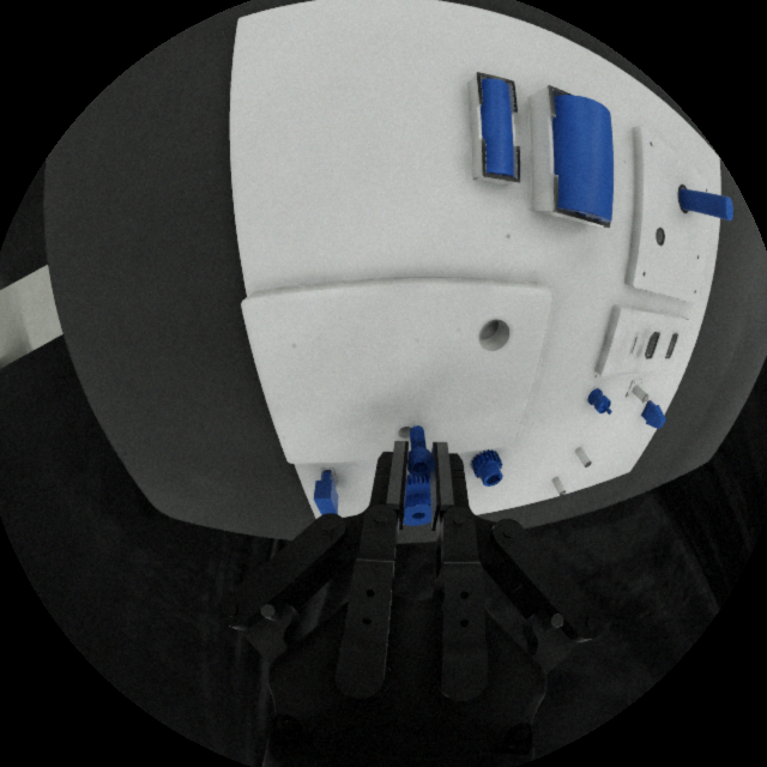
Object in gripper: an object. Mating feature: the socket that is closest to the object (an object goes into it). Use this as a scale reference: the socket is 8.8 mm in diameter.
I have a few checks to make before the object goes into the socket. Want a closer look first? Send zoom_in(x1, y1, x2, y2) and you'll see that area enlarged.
zoom_in(330, 390, 450, 510)
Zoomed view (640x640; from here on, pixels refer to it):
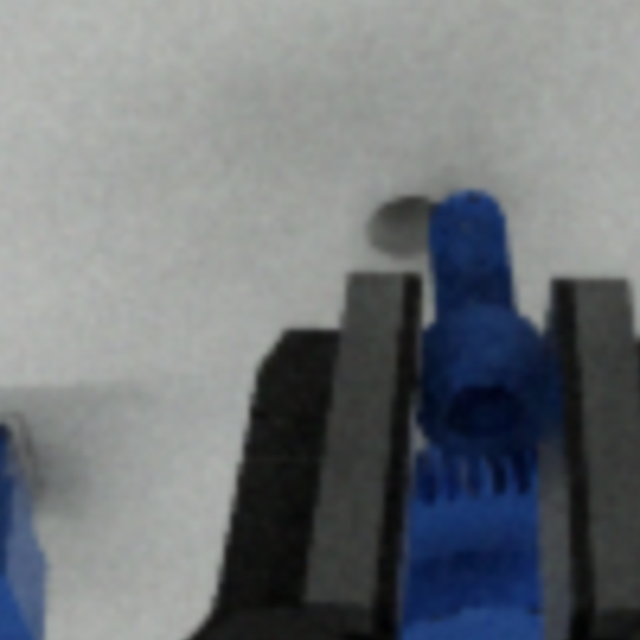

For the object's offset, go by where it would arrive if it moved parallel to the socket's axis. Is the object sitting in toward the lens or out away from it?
in

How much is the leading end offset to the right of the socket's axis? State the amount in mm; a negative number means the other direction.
6.2

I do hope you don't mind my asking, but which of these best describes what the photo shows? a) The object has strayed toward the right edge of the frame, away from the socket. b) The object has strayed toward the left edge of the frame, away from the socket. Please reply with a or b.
a

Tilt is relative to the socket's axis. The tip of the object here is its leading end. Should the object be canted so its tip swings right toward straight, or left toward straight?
Left

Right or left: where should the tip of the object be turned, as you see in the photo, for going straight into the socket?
left

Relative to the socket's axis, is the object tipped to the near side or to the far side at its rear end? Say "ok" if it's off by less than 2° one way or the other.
near side

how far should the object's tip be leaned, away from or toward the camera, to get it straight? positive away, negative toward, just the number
-5.5°
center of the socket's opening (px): (409, 228)
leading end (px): (467, 221)
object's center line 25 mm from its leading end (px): (481, 386)
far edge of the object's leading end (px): (472, 251)
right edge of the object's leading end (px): (506, 215)
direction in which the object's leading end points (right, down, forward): [0.04, -0.47, 0.88]
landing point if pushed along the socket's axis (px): (461, 198)
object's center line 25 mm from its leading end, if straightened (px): (507, 399)
